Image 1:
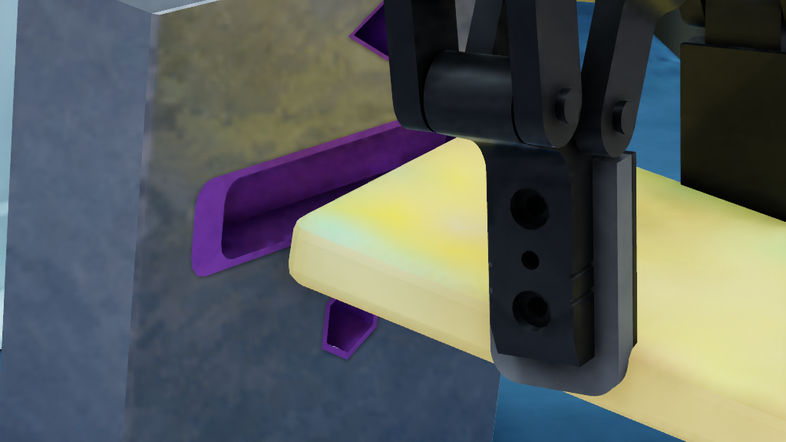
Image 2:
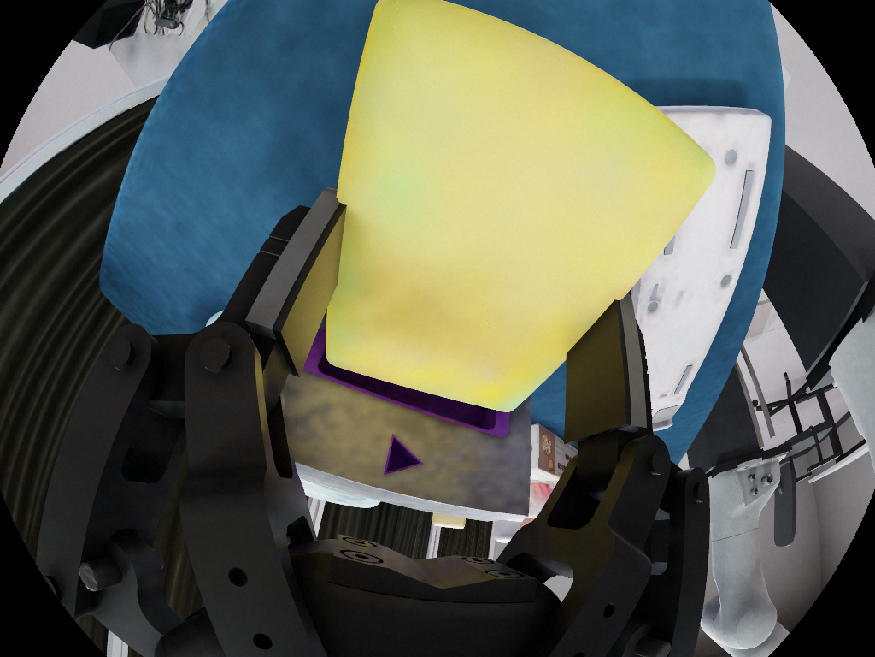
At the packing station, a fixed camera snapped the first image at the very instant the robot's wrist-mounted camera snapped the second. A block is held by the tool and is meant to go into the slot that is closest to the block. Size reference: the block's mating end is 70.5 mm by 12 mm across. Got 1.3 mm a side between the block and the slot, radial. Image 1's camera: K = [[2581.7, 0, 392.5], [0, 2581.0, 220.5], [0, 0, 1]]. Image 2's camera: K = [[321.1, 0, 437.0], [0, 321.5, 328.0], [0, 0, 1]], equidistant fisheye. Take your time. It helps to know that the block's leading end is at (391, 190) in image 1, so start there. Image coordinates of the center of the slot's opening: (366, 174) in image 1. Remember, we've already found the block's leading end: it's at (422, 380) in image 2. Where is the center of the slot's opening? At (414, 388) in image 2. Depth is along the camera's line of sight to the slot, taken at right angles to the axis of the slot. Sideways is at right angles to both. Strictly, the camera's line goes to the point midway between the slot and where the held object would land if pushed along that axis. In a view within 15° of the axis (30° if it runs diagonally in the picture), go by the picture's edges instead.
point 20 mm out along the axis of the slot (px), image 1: (454, 210)
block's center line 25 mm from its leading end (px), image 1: (515, 238)
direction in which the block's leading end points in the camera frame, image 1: [-0.84, -0.33, 0.42]
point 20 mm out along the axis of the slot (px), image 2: (437, 364)
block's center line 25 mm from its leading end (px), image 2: (443, 338)
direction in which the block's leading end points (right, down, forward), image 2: [-0.29, 0.62, 0.73]
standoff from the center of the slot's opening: 6.3 mm
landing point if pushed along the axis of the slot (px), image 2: (416, 387)
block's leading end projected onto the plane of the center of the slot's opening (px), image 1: (363, 179)
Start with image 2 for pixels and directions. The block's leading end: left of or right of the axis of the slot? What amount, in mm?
0.2 mm right
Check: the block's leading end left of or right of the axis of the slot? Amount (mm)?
0.2 mm right
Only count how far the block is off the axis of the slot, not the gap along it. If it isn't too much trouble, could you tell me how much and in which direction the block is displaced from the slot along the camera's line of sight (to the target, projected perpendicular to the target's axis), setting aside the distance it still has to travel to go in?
0.9 mm away from the camera
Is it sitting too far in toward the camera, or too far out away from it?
Too far out away from it
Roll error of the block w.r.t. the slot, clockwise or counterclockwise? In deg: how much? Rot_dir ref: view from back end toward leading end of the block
0°
